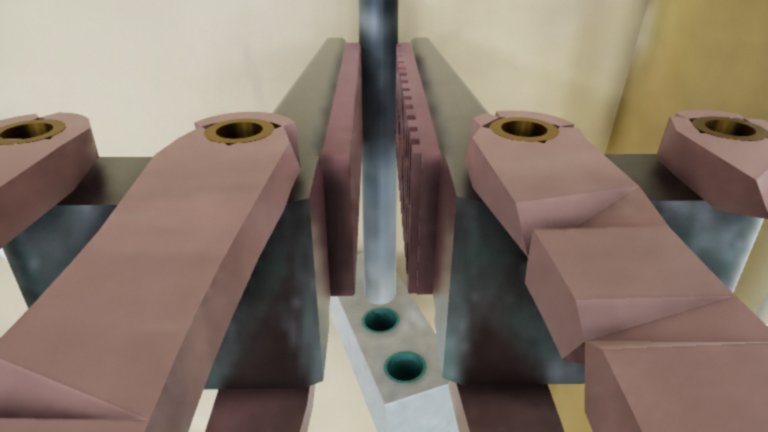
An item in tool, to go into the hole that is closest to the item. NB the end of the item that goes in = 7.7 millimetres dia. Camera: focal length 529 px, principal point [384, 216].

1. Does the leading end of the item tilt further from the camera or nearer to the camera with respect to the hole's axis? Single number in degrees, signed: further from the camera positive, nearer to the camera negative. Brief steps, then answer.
If it were straight, the item would be seen about 51° from end-on
It's seen about 56° from end-on
Its back end leans 56 - 51 = 5° further from the camera, so its leading end points nearer to the camera
=> -5
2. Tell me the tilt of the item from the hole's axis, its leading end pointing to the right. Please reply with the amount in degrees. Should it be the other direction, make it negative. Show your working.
Leading end at [380, 297]
50 mm back along its center line: [378, 93]
If it were straight, that would be at [362, 99]
The difference has a component of 16.8 px to the right
At about 4.96 px/mm, that's 16.8 / 4.96 = 3.4 mm
Its back end leans asin(3.4 / 50) = 4° that way, so its leading end points to the left
=> -4
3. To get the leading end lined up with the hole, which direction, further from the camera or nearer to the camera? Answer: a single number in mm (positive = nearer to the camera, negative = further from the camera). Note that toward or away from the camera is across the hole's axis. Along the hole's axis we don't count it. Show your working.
Leading end at [380, 297], hole at [380, 319]
Gap along the axis ≈ 10.1 mm
Pushed straight in, it lands at [382, 328]
Its miss has a component of 8.3 px nearer to the camera
Scale that way ≈ 2.63 px/mm
Offset = 8.3 / 2.63 = 3.2 mm
=> -3.2
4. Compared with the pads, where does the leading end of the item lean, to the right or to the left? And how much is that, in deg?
0 degrees
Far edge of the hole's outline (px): [379, 309]
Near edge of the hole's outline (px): [381, 331]
